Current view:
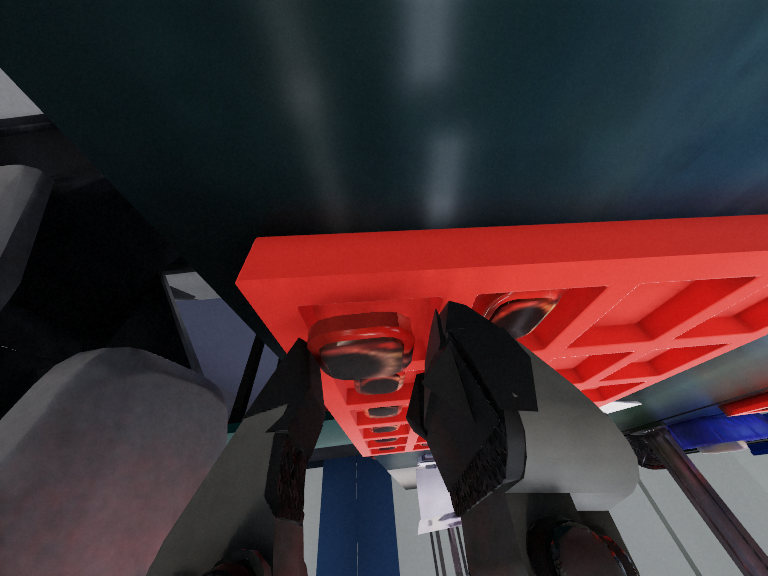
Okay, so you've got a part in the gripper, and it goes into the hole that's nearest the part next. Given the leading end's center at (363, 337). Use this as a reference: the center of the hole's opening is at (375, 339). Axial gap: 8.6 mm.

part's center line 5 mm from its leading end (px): (364, 350)
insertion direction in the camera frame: [-0.09, -0.74, 0.67]
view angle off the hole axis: 60.2 degrees
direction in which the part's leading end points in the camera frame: [-0.10, -0.79, 0.61]
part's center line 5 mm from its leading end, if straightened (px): (364, 350)
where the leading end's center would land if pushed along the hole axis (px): (363, 317)
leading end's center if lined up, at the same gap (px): (376, 357)
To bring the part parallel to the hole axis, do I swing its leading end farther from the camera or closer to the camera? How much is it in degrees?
farther, 4.2 degrees
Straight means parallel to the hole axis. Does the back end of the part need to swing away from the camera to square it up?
No
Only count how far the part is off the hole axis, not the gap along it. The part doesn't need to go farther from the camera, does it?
Yes, it does.
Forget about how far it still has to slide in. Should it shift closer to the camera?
No
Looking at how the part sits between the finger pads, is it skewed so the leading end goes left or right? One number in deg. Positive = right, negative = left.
0.2
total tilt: 4.3 degrees
